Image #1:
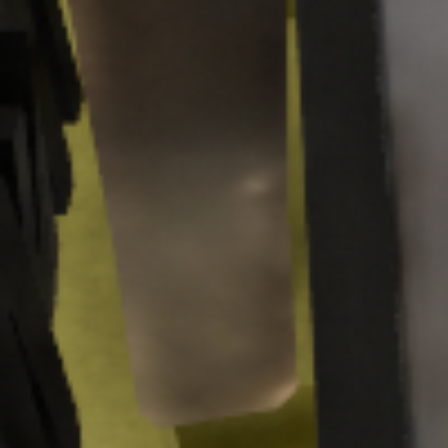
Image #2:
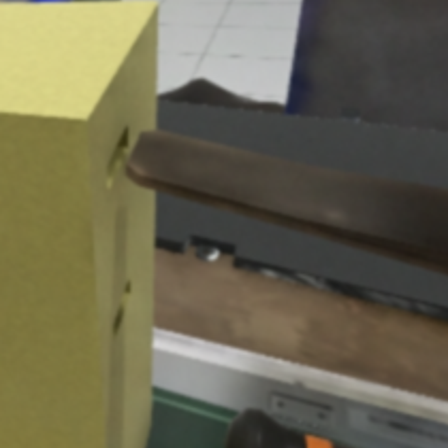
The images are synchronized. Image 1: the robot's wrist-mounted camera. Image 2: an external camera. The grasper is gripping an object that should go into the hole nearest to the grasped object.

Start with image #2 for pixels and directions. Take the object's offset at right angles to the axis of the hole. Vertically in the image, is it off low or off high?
High

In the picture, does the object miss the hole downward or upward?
It misses upward in the picture.

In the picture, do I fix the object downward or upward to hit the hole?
Fix it downward in the picture.

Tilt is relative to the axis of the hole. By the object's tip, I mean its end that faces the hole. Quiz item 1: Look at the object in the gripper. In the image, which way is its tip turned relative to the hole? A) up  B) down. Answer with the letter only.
A

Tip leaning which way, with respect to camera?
Toward the camera.

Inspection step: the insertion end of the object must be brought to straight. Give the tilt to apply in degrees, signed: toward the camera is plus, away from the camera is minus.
-2°

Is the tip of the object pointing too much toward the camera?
Yes

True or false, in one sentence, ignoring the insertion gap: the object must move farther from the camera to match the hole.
False, it must not move farther from the camera.

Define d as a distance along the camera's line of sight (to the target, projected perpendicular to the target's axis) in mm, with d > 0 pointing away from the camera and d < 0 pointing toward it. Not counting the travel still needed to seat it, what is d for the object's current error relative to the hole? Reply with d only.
2.1

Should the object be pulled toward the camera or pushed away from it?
pulled
